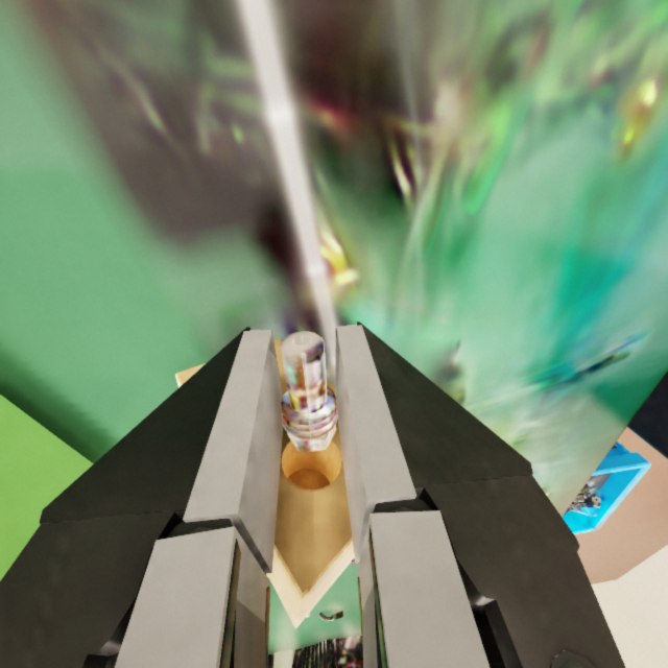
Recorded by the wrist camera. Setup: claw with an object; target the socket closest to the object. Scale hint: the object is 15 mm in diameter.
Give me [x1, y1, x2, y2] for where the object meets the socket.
[170, 320, 440, 590]
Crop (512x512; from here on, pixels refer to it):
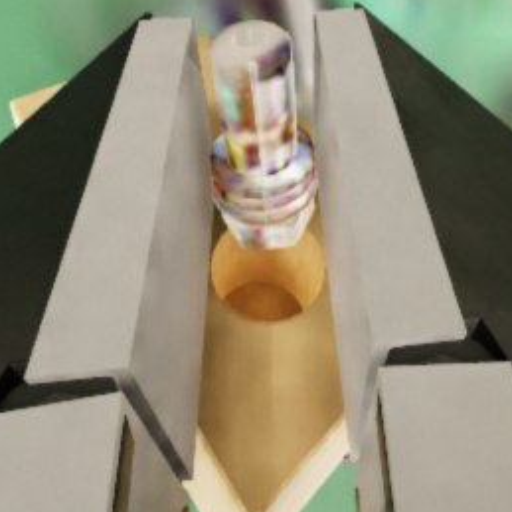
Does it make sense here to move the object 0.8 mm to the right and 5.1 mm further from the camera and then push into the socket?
No. That move goes the wrong way. Tilt the object's rear end 9 deg to the right, pivoting on its leading end. Shift the object 0.8 mm to the right and 5.1 mm nearer to the camera. Then slide it straight in.
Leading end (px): [269, 216]
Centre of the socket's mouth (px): [268, 263]
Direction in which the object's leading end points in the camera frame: [0.03, 0.86, 0.50]
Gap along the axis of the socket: 3.5 mm
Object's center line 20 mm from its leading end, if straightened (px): [282, 115]
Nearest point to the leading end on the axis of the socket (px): [270, 248]
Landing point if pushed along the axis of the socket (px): [267, 230]
